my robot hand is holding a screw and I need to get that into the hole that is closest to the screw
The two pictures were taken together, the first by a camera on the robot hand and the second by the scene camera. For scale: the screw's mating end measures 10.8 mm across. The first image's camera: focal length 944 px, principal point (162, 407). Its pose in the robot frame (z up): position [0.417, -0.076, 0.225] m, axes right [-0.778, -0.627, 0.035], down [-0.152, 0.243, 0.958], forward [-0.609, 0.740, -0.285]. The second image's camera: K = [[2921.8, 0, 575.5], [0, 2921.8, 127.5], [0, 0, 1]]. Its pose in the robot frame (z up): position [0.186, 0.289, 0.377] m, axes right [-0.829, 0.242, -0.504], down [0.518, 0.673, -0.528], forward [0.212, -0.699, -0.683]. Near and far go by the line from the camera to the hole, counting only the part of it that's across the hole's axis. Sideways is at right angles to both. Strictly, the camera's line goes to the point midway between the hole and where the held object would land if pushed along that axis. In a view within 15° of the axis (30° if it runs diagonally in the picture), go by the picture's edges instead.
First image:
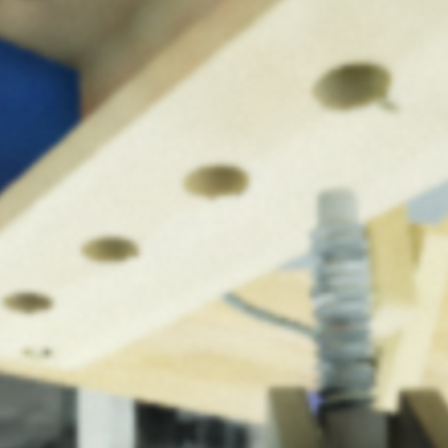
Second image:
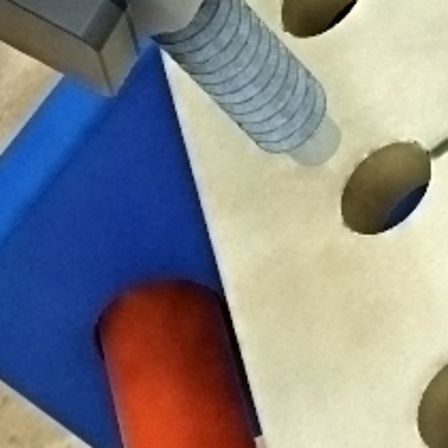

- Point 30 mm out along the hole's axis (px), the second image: (253, 63)
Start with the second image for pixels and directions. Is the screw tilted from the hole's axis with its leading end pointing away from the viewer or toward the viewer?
Away
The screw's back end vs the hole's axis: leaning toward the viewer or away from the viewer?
Toward
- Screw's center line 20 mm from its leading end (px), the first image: (341, 300)
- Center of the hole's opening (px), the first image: (352, 88)
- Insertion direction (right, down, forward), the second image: [0.50, 0.53, 0.68]
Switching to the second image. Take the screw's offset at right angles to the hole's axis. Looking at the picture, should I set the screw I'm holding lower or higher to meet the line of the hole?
higher
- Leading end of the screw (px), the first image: (336, 193)
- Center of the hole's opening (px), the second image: (384, 186)
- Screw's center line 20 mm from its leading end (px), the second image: (242, 65)
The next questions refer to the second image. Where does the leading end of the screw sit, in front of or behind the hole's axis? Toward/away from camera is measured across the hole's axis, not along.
In front
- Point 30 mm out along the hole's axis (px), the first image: (368, 236)
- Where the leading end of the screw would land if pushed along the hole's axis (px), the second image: (397, 218)
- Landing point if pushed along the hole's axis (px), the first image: (327, 106)
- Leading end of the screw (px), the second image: (317, 144)
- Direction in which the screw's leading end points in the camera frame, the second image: [0.39, 0.48, 0.79]
